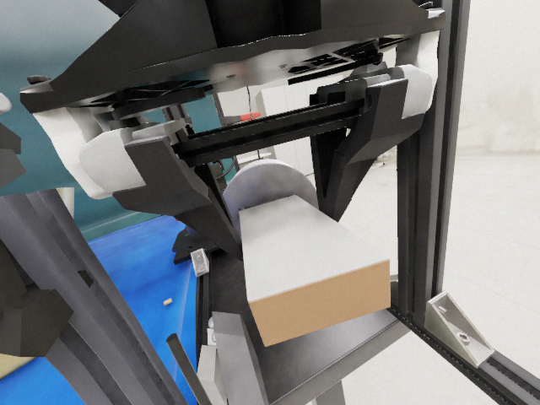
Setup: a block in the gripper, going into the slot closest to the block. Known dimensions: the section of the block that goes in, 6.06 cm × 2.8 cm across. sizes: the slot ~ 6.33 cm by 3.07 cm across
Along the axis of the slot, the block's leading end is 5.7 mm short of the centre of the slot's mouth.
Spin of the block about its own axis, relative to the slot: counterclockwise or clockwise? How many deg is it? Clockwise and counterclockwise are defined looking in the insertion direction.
0.1° clockwise
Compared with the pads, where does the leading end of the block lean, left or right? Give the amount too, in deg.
0.1° left
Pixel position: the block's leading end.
[270, 215]
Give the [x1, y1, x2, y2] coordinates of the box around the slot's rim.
[237, 193, 301, 233]
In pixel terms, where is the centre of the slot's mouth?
[270, 214]
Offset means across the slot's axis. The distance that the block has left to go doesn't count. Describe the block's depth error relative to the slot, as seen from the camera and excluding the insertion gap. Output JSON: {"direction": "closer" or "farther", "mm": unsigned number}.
{"direction": "closer", "mm": 1.7}
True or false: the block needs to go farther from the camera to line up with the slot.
True
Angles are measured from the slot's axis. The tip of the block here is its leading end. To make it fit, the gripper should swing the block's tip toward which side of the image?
Right
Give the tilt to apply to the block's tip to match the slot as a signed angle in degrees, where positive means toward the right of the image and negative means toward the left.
+7.1°
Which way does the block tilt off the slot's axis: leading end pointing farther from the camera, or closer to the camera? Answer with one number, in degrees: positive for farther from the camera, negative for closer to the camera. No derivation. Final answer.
1.2
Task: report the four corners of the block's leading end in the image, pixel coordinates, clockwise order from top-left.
[238, 211], [295, 194], [300, 218], [246, 235]
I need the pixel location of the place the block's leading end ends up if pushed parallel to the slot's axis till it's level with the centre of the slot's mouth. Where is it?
[270, 212]
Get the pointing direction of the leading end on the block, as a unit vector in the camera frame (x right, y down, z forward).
[-0.19, -0.28, 0.94]
